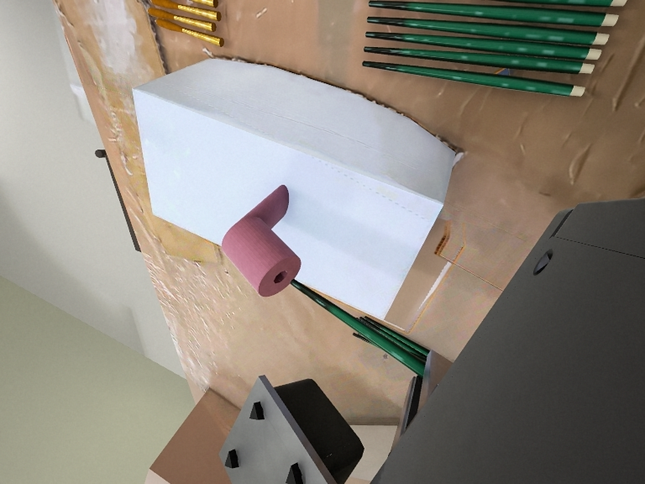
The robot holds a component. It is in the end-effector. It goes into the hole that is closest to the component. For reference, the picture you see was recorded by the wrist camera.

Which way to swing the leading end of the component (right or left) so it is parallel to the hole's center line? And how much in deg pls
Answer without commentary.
12° right
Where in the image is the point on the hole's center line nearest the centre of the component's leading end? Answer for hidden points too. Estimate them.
(285, 282)
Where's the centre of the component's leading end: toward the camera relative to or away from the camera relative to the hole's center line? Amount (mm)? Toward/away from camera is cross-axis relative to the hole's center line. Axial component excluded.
2.3 mm away
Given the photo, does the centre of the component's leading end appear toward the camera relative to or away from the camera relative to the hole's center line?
away
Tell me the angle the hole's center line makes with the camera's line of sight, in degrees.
63
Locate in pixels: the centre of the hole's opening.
(280, 277)
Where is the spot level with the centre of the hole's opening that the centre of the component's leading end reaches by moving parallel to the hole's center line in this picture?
(285, 275)
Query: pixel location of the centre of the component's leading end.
(290, 280)
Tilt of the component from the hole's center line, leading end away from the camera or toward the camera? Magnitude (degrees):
6° toward
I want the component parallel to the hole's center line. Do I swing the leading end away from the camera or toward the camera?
away
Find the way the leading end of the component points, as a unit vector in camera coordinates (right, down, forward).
[-0.82, -0.49, 0.30]
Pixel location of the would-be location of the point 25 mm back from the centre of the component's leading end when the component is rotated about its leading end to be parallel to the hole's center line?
(321, 313)
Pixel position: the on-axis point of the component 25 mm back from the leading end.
(329, 306)
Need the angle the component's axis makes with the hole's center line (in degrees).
14
